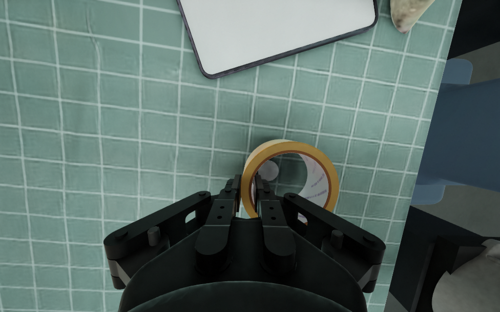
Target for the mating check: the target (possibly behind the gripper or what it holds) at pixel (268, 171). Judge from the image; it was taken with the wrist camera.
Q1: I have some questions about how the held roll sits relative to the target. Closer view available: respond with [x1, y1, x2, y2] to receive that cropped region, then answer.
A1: [210, 100, 320, 210]
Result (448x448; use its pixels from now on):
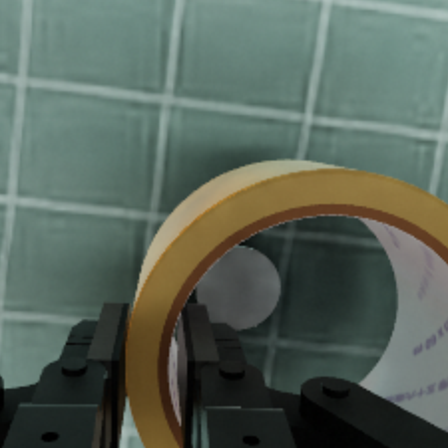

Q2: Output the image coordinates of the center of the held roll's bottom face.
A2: (283, 305)

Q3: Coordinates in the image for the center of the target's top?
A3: (239, 290)

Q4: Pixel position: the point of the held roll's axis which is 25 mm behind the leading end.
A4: (299, 330)

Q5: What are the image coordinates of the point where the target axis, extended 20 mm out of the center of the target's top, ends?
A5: (252, 307)

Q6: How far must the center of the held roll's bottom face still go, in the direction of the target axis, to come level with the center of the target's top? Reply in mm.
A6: 6.8 mm

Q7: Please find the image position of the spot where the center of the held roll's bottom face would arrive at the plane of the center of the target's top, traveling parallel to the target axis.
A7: (277, 300)

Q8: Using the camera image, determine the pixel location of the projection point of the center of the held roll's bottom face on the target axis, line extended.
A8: (243, 295)

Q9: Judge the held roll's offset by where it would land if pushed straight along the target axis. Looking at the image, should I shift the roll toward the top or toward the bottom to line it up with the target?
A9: Shift it toward the top of the image.

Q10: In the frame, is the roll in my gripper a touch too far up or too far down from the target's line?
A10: down

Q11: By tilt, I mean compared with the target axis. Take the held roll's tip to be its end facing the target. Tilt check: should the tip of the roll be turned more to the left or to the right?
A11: left

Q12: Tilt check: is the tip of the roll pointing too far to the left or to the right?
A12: right

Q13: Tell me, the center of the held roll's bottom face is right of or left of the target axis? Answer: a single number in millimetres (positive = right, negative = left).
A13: +12.9

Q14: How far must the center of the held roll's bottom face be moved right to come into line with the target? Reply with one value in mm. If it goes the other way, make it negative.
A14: -12.9
